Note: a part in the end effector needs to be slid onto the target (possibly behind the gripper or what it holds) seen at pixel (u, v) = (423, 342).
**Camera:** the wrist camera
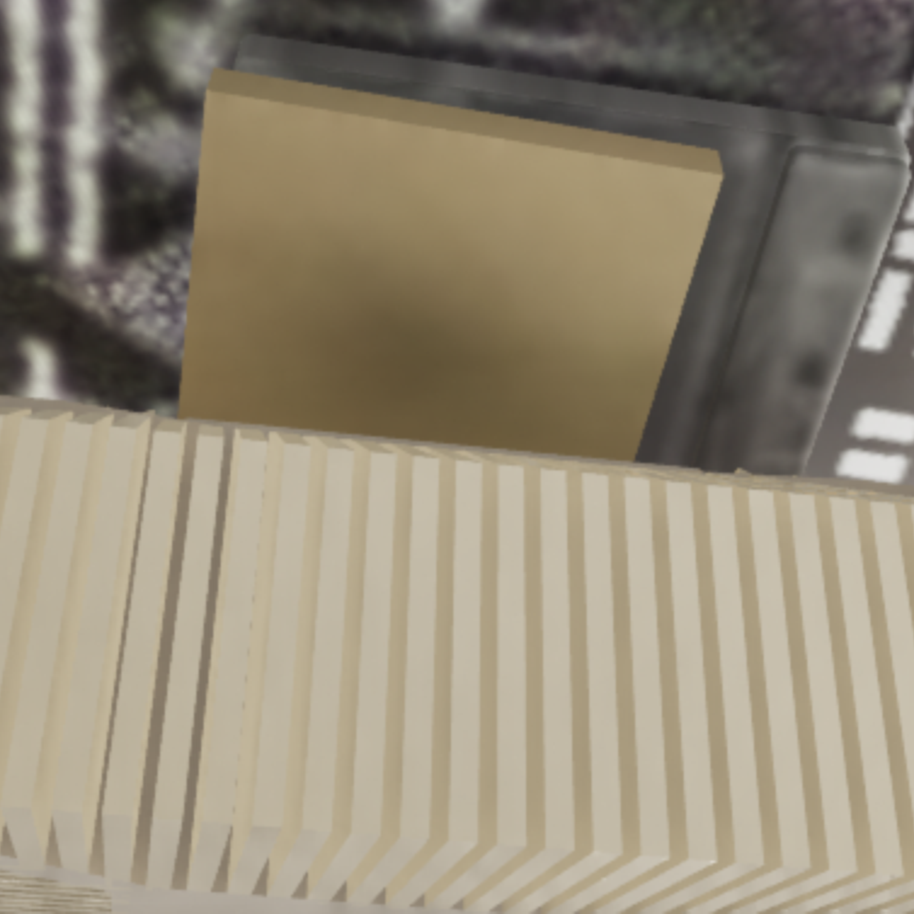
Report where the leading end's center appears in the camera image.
[409, 527]

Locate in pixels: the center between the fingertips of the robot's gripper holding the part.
[381, 649]

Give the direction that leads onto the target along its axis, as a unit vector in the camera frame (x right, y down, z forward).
[0.07, -0.51, 0.85]

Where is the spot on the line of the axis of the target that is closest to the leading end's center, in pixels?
[410, 535]

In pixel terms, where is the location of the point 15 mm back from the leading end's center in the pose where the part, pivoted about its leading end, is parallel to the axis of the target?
[397, 704]

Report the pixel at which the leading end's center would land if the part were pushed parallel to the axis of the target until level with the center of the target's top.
[422, 334]

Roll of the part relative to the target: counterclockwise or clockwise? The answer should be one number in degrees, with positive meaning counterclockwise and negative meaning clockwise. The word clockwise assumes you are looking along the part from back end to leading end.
-1.2

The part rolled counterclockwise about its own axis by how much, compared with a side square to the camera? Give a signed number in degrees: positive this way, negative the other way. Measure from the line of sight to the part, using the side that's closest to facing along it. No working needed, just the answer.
-8.1

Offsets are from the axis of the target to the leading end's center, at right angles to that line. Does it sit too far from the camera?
No.

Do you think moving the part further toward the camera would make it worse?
Yes

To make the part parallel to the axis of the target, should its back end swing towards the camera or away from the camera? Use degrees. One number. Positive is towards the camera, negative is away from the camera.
+24.8

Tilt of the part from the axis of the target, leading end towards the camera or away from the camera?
towards

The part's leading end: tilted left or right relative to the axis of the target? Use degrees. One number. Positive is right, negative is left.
-1.8
